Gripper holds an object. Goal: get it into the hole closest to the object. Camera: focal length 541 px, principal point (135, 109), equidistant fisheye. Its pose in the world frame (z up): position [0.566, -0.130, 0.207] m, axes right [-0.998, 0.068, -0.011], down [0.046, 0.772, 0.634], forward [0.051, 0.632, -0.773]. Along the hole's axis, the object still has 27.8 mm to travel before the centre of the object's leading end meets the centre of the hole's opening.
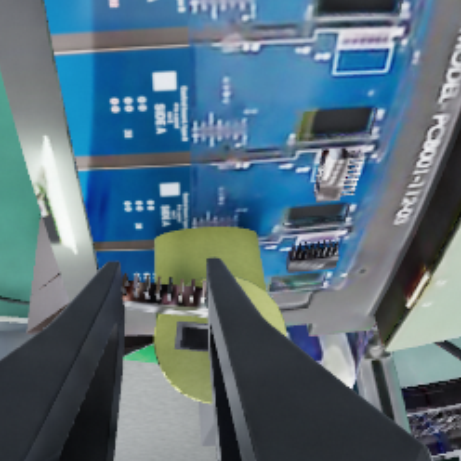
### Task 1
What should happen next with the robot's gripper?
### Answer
Swing the object's tail end 6.3° down in the image, pivoting on its leading end. Move the object 16 mm right and 6 mm down in the image. Then guide it straight in.
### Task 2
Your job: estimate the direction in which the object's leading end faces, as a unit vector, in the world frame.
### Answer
[-0.02, 0.97, -0.24]
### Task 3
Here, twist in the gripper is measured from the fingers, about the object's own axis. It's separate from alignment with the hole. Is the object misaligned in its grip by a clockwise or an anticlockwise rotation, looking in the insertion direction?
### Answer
Clockwise
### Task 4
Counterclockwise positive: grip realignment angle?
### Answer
+7.4°
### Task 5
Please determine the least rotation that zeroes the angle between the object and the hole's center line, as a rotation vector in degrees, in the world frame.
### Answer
[-6, 0, -1]
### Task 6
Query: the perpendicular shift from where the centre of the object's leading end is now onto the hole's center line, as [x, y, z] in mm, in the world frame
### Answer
[-15.5, 2.3, 6.1]
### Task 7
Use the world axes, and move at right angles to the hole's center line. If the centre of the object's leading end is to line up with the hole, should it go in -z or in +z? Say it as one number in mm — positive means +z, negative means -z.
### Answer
6
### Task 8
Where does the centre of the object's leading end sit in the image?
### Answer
(166, 304)
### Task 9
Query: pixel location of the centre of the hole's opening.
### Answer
(221, 338)
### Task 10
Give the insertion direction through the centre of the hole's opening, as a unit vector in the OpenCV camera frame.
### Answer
[0.06, 0.50, 0.86]
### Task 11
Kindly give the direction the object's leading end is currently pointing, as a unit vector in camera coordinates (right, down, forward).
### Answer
[0.09, 0.59, 0.80]
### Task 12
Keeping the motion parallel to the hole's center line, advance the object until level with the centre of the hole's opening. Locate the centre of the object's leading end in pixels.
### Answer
(167, 319)
